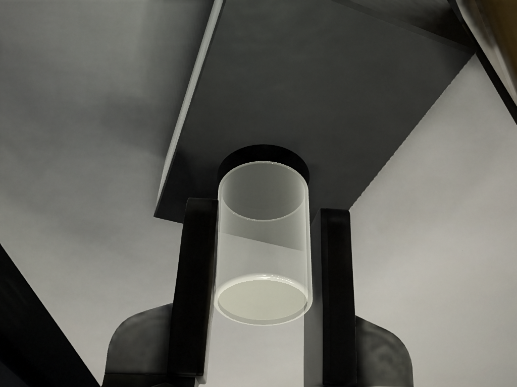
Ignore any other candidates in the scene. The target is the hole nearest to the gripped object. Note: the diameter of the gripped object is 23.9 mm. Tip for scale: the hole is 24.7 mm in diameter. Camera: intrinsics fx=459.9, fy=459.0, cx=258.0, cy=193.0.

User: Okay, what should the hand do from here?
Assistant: Shift the gripped object 2.3 mm toward the viewer. Then slide it straight in.
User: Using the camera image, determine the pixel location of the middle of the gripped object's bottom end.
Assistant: [263, 193]
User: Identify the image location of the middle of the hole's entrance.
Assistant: [263, 179]
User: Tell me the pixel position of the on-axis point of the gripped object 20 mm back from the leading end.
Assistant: [263, 254]
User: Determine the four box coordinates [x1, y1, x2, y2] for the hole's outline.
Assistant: [217, 144, 309, 208]
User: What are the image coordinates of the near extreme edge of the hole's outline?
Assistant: [263, 144]
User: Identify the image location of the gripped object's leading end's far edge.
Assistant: [263, 221]
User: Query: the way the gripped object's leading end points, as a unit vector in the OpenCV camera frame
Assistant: [0.01, -0.73, 0.68]
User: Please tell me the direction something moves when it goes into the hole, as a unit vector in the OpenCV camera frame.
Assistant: [0.01, -0.74, 0.68]
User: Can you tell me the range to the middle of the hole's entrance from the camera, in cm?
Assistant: 12.3 cm
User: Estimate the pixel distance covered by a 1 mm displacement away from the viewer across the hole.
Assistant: 2.6
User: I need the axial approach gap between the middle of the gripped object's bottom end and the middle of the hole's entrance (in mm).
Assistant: 2.9
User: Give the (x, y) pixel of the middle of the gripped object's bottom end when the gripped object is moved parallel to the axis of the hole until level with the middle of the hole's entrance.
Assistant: [263, 185]
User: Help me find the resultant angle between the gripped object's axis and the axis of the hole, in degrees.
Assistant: 0
